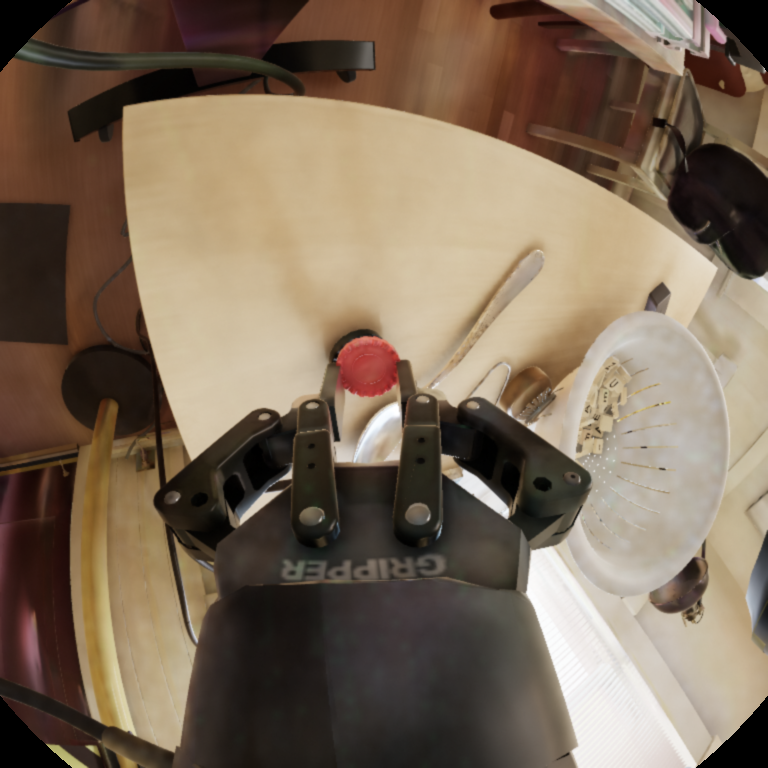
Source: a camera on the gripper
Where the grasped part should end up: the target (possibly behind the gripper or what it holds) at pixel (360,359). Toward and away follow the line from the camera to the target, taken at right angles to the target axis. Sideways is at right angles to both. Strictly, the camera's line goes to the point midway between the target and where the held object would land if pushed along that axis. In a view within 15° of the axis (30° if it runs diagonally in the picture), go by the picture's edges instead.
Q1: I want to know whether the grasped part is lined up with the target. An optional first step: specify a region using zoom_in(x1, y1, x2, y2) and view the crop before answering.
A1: zoom_in(270, 310, 400, 440)
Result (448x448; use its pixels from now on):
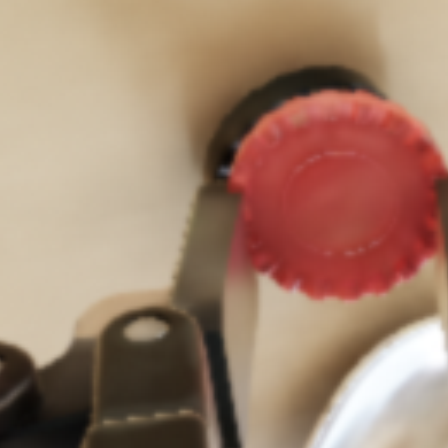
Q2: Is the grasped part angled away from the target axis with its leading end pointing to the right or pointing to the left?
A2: Right
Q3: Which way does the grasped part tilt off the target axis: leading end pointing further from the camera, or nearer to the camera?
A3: Further
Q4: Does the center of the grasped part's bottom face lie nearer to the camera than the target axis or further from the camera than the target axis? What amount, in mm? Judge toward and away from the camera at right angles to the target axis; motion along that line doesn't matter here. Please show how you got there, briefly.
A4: Leading end at [339, 190], target at [313, 172]
Gap along the axis ≈ 9.3 mm
Pushed straight on, it lands at [314, 153]
Its miss has a component of 15.4 px nearer to the camera
Scale that way ≈ 4.69 px/mm
Offset = 15.4 / 4.69 = 3.3 mm
So: Nearer, 3.3 mm
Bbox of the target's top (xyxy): [213, 85, 407, 251]
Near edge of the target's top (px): [269, 106]
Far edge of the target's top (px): [351, 230]
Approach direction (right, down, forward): [-0.43, -0.64, 0.63]
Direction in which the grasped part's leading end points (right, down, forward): [-0.06, -0.50, 0.87]
